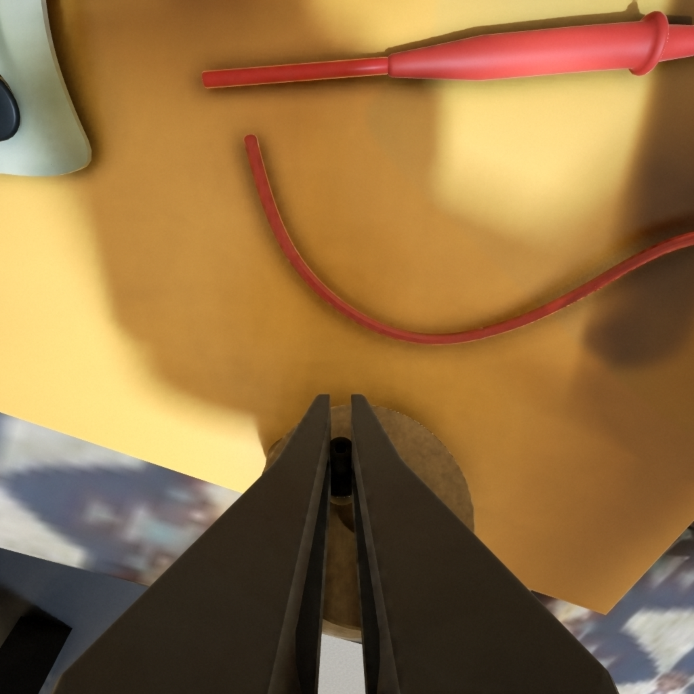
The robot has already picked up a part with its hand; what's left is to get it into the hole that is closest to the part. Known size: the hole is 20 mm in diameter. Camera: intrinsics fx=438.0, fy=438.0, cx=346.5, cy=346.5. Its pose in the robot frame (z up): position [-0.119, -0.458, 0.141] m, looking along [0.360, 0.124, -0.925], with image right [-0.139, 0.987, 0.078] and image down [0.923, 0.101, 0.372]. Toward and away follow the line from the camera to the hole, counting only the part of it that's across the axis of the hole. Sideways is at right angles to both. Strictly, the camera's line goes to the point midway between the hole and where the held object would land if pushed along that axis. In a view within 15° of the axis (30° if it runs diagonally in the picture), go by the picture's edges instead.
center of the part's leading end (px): (341, 487)
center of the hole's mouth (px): (369, 500)
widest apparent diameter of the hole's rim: 74 px
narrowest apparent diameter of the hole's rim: 68 px
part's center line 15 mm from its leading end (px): (341, 460)
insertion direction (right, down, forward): [-0.16, 0.60, 0.79]
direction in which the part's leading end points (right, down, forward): [0.01, 0.70, 0.72]
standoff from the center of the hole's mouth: 3.3 mm
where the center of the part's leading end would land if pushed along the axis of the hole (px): (340, 491)
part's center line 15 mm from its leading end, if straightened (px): (350, 467)

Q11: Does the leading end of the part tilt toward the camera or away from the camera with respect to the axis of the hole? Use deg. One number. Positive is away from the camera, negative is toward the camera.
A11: -2

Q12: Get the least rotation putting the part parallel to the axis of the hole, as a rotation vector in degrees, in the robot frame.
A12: [-5, 7, -8]

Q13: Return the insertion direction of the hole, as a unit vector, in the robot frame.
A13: [0.86, 0.00, -0.52]

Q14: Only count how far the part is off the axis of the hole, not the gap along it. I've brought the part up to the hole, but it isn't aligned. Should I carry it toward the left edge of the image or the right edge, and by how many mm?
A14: The right edge, 8.2 mm

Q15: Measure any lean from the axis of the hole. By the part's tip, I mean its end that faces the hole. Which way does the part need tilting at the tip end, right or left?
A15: Left

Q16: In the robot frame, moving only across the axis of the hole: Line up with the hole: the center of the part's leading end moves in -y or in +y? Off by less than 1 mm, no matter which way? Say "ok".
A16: +y
